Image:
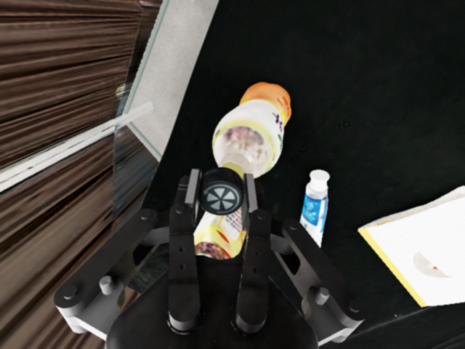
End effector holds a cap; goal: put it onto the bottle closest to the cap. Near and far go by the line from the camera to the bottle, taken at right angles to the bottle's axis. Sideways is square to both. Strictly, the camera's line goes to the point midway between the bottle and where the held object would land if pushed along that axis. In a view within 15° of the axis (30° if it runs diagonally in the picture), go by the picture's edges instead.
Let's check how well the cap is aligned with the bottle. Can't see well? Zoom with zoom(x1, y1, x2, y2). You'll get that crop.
zoom(170, 130, 270, 230)
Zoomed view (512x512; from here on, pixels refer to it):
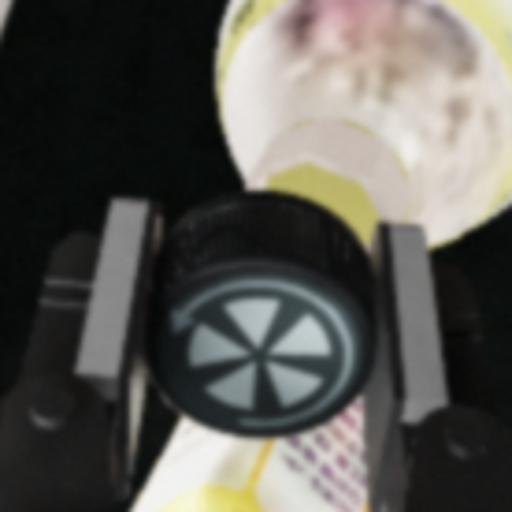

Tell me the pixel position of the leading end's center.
[263, 284]

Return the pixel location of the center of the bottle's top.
[314, 229]

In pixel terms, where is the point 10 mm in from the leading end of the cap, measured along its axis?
[261, 327]

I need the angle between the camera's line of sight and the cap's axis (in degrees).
35.7 deg

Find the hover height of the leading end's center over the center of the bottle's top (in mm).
16.5 mm

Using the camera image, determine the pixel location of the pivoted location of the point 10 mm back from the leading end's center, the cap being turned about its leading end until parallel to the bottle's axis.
[241, 323]

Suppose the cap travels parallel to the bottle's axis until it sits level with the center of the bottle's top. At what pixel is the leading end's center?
[294, 226]

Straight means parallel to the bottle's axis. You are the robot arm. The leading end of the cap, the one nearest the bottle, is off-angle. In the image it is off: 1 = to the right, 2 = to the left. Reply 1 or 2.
2

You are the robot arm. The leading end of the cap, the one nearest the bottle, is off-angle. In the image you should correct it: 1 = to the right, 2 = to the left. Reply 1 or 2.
1

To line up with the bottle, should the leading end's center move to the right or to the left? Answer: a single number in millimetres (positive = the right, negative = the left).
+2.9

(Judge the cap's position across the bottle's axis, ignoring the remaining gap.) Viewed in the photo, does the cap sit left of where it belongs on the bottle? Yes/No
Yes
